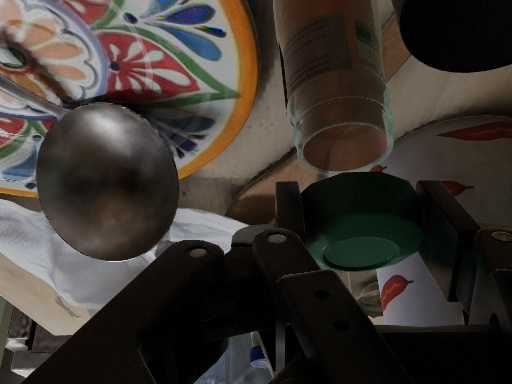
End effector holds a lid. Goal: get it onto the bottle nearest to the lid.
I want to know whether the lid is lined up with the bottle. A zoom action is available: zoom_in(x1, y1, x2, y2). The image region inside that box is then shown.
zoom_in(240, 50, 470, 280)
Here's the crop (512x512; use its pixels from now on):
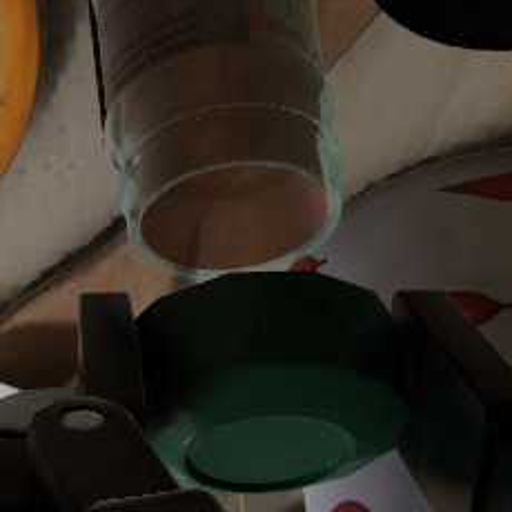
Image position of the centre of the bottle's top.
(234, 224)
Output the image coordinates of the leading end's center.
(253, 349)
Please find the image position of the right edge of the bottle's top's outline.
(344, 208)
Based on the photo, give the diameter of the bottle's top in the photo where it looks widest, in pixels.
218 px
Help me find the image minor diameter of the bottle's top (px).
120 px
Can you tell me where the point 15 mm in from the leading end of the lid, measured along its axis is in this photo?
(265, 441)
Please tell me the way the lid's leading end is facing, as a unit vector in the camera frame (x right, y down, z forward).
[-0.01, -0.83, 0.55]
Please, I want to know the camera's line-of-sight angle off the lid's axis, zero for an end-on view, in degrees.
59°
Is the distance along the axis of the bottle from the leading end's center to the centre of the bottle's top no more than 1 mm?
No
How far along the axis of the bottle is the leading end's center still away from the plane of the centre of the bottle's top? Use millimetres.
26.4 mm
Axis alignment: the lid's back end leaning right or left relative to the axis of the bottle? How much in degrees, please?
Left, 1°
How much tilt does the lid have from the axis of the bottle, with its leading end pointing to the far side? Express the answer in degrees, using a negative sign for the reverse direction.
+3
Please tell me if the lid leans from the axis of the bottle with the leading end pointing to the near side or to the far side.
Far side
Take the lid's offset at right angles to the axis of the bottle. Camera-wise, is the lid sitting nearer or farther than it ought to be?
nearer
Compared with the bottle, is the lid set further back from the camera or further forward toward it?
Further forward
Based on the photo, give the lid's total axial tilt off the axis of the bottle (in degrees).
3°
